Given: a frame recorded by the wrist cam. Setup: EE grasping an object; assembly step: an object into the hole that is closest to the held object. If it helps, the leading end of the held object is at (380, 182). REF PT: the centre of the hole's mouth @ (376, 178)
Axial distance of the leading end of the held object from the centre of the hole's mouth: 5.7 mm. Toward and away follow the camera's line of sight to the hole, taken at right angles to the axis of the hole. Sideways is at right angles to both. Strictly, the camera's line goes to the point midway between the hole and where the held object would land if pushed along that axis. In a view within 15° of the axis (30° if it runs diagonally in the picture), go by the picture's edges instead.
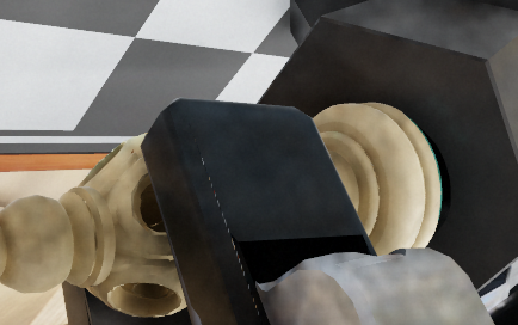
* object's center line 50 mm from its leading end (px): (98, 228)
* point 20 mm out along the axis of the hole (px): (323, 226)
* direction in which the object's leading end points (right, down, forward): [0.67, 0.00, 0.74]
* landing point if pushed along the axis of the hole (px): (392, 170)
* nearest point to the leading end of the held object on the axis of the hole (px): (362, 190)
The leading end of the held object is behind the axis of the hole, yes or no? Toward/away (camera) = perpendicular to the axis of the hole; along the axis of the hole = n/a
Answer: no
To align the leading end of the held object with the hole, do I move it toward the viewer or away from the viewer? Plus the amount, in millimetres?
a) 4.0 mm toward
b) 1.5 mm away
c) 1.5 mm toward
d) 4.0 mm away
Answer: d
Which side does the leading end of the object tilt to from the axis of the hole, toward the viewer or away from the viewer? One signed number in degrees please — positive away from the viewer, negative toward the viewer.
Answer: -3
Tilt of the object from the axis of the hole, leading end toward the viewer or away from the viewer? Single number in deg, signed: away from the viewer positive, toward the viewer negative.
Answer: -3
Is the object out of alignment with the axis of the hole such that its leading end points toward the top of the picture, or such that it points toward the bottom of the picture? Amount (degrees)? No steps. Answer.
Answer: down, 21 degrees
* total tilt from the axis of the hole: 21 degrees
